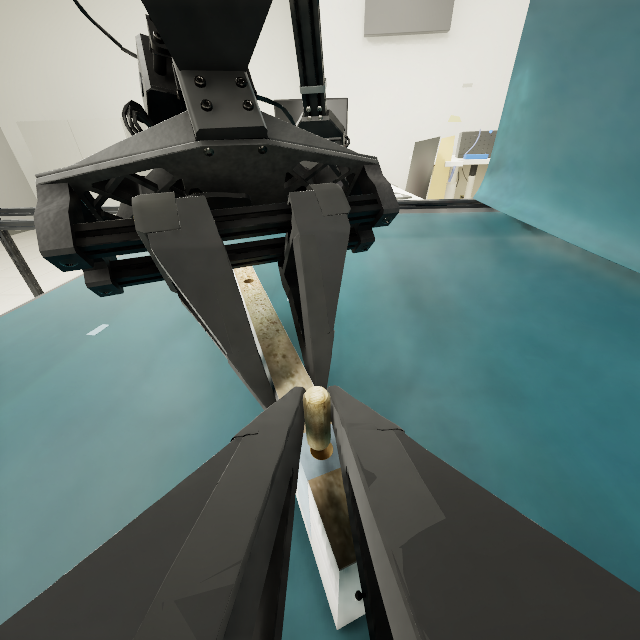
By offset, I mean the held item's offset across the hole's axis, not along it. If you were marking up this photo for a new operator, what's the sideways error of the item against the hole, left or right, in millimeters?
Left, 0.8 mm
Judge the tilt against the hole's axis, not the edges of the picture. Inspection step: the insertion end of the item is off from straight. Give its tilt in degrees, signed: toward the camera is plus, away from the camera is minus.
-6°
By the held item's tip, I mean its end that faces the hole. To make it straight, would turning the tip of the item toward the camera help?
Yes
